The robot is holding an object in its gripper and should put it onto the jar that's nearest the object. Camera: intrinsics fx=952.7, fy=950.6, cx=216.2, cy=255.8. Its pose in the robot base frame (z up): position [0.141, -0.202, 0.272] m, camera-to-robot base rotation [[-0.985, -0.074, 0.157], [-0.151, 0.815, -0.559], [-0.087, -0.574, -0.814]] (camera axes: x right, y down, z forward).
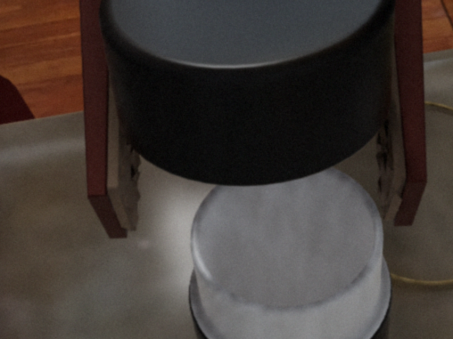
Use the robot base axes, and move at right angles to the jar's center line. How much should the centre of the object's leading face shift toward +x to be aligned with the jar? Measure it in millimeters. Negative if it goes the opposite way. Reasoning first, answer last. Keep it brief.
Move to the right ≈ 4.9 mm, along [-0.99, -0.17, 0.00]
Move away from the viewer ≈ -1.9 mm, along [0.17, -0.99, 0.00]
x: 4.9 × -0.99 + -1.9 × 0.17 = -5.2 mm
Answer: -5.2

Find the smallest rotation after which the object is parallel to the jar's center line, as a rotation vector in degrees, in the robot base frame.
[-10, -2, 0]

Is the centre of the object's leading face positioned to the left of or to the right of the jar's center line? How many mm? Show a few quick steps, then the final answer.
Leading end at (253, 98), jar at (285, 230)
Gap along the axis ≈ 38.7 mm
Pushed straight on, it lands at (263, 224)
Its miss has a component of 22.5 px to the left
Scale that way ≈ 4.62 px/mm
Offset = 22.5 / 4.62 = 4.9 mm
Answer: Left, 4.9 mm

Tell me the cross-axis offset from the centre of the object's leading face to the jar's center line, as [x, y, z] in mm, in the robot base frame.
[-5.1, 1.1, 0.0]

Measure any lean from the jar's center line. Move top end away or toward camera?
toward

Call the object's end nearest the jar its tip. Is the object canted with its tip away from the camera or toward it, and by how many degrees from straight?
Tip toward the camera, 10°

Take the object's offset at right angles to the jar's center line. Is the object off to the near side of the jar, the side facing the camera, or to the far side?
far

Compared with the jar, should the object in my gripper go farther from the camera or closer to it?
It should go closer to the camera.

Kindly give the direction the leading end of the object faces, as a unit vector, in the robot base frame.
[-0.03, 0.17, -0.98]

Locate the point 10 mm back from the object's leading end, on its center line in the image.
(249, 52)

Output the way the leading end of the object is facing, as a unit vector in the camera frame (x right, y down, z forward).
[0.09, 0.71, 0.70]

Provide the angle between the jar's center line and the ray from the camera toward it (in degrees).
37°

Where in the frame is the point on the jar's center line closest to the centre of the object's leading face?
(280, 104)

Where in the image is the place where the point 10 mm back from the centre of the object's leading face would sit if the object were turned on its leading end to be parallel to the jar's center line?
(249, 58)
